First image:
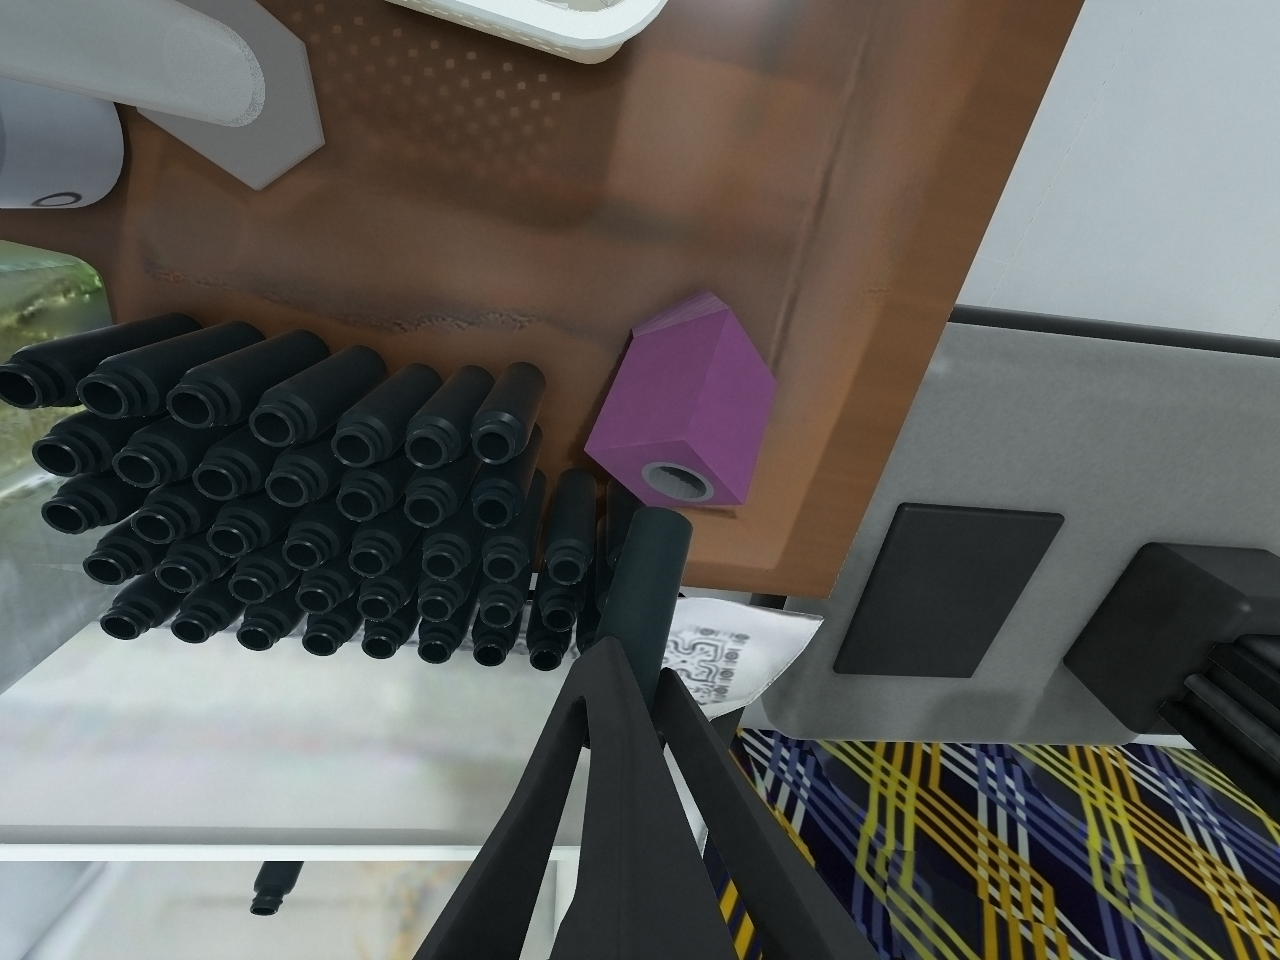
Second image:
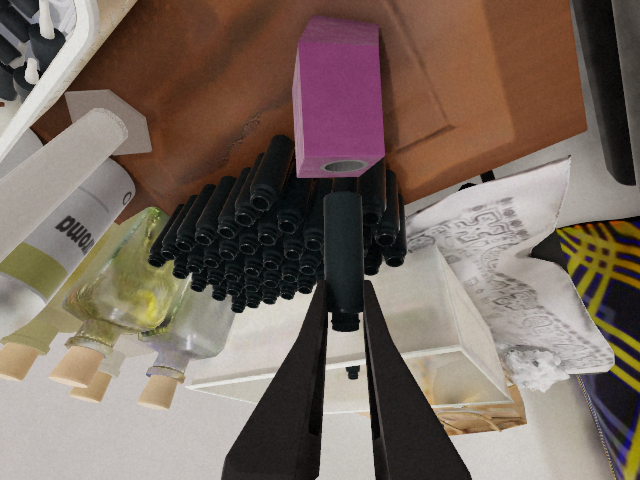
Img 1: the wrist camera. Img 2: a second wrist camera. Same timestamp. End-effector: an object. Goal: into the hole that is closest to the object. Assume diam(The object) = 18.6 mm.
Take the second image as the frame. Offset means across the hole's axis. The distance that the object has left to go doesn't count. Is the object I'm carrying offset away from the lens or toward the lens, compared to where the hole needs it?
It's offset toward the lens.

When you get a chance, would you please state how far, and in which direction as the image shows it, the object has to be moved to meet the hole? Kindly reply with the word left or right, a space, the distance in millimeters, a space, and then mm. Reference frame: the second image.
right 1.6 mm

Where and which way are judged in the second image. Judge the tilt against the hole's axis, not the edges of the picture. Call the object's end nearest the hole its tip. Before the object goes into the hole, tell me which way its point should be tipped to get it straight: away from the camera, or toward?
Toward

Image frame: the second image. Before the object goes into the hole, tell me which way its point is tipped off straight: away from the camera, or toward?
Away

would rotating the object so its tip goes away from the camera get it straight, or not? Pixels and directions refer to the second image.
no

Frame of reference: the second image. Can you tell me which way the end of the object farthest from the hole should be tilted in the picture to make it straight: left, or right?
Right

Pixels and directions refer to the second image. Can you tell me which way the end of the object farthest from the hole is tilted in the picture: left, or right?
Left

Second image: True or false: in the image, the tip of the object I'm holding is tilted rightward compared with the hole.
True
